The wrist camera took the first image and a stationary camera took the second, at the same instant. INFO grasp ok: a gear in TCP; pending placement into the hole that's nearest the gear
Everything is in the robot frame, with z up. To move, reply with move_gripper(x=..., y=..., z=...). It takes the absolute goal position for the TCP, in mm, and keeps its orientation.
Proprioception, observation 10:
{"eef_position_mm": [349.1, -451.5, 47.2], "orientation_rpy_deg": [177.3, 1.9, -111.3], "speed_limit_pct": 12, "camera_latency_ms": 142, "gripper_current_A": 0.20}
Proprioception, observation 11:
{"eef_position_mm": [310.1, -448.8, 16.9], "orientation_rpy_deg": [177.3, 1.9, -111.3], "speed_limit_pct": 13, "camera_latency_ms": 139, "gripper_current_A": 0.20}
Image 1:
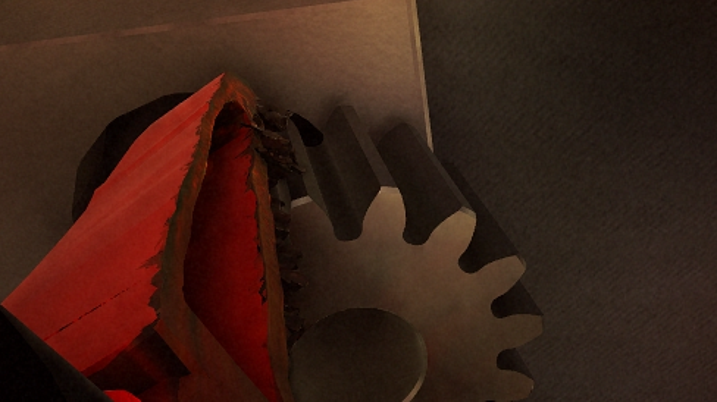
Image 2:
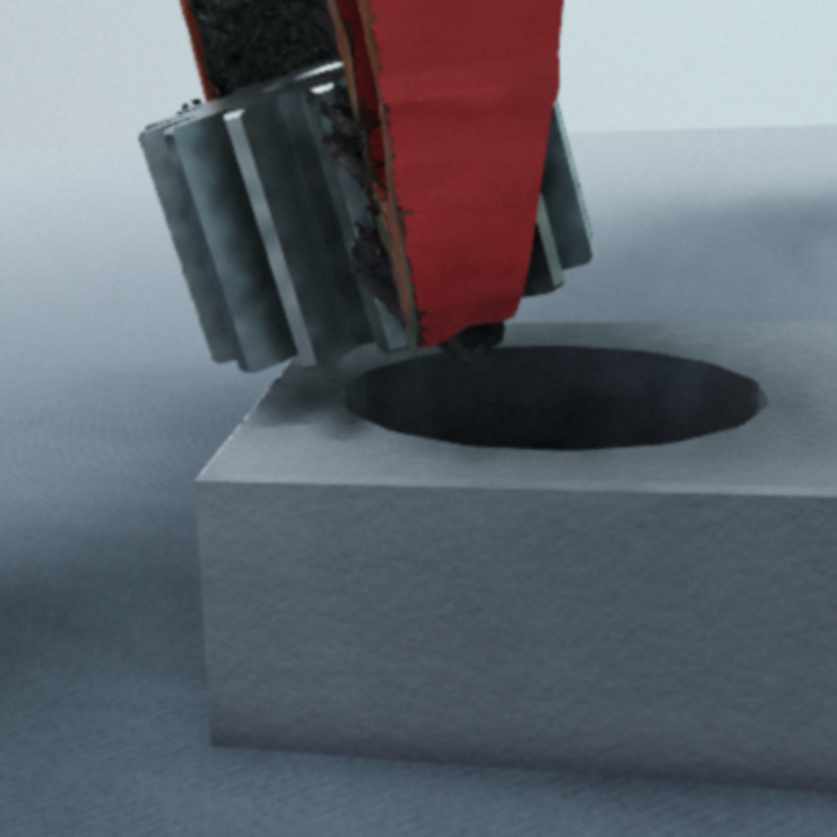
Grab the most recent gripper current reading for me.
0.20 A
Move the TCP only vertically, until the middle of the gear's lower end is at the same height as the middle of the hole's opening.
move_gripper(x=310.1, y=-448.8, z=6.5)
